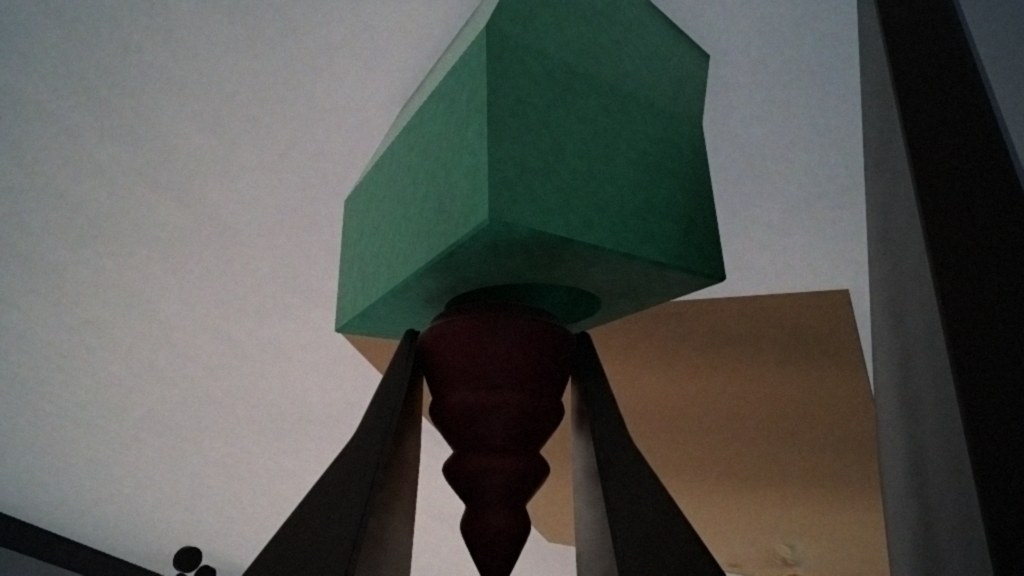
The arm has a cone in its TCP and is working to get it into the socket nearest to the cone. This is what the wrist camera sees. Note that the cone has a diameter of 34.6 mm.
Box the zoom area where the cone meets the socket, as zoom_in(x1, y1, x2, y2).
zoom_in(220, 106, 690, 576)
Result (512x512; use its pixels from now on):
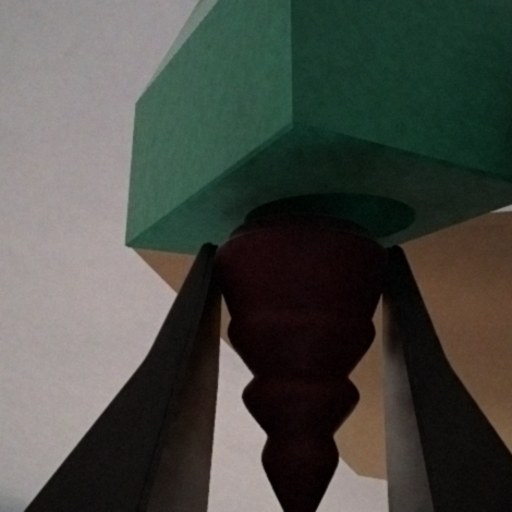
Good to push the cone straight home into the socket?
Not yet. Swing the cone's back end 5° to the far side, pivoting on its leading end. Move the cone 6 mm right and 4 mm to the far side. Then push it straight in.
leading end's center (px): (302, 235)
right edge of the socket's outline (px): (415, 219)
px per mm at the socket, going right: 4.8
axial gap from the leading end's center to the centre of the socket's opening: 4 mm
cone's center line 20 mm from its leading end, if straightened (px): (304, 337)
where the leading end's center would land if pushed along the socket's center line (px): (302, 216)
